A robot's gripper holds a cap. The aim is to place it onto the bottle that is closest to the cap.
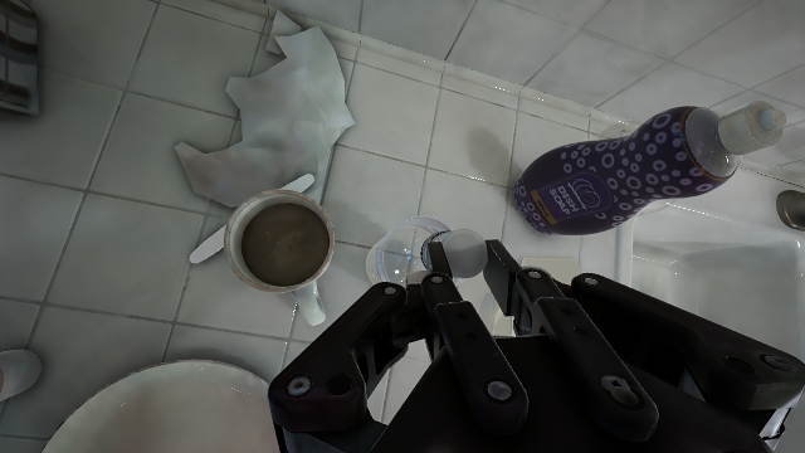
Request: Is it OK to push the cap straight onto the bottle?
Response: No. Tilt the cap's rear end 10° farther from the camera, pivoting on its leading end. Shift the cap 0.2 cm up in the image. Then slide it straight on.
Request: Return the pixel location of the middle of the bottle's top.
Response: (450, 252)
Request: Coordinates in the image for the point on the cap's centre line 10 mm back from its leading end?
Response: (463, 253)
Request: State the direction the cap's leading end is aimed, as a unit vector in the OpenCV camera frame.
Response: [-0.03, 0.13, 0.99]
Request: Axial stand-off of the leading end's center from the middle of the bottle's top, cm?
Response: 1.2 cm
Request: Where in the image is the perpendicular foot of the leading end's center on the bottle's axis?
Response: (458, 250)
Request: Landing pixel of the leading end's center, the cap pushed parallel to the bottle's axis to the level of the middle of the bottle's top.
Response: (451, 255)
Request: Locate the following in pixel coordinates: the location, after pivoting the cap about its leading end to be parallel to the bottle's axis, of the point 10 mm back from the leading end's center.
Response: (466, 253)
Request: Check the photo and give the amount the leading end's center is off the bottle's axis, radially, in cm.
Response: 0.2 cm
